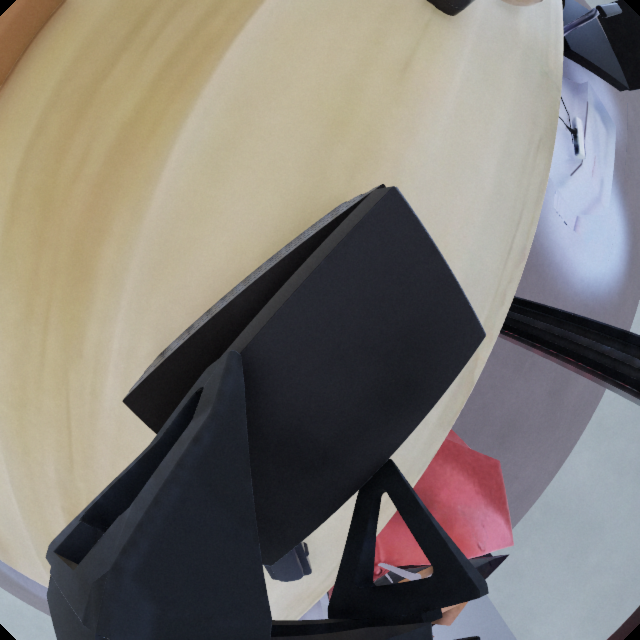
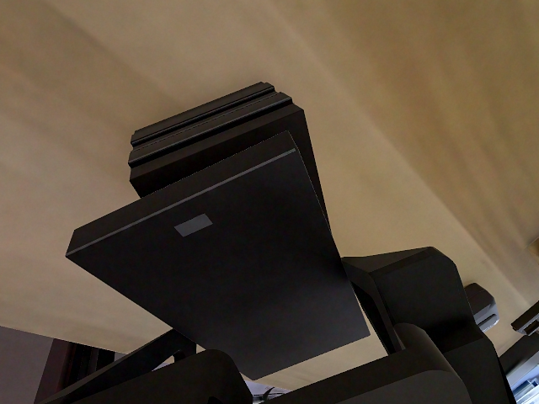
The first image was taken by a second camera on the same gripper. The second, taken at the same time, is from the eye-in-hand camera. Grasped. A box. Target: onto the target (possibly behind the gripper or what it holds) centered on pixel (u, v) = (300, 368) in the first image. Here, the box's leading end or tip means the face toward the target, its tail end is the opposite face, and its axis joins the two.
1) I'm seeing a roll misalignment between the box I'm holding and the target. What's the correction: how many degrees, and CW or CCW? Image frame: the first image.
8° CW

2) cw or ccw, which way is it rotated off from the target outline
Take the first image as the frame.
ccw

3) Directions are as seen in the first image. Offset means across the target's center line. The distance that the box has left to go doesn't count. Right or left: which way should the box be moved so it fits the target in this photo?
right

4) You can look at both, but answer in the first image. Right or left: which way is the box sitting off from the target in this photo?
left

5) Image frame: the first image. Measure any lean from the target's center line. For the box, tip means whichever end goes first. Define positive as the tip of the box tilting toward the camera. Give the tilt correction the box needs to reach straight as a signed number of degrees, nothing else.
-4

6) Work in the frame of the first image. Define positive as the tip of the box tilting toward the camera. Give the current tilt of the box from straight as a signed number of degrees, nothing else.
4

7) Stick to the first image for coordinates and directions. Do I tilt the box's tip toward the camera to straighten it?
No.

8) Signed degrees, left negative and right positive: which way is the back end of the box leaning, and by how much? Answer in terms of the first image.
+11°

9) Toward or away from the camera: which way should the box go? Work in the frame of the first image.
Toward the camera

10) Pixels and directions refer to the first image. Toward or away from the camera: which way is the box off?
Away from the camera

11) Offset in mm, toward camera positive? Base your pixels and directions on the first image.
-11.0 mm
